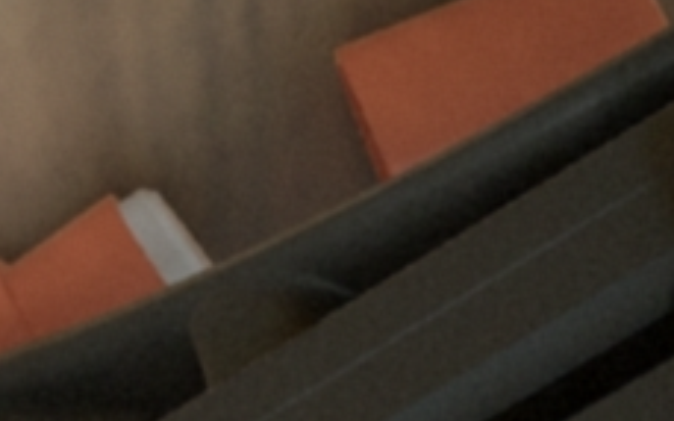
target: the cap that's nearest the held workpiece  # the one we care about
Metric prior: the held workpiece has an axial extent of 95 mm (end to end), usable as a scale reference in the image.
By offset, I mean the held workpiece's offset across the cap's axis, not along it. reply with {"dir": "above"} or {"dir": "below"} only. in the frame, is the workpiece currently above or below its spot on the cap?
{"dir": "below"}
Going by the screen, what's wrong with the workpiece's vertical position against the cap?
It's low
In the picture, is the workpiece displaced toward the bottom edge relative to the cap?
Yes
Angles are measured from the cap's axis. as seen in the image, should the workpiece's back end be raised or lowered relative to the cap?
it should be raised.
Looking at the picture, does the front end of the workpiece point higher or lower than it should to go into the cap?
higher
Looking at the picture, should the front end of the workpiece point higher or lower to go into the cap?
lower
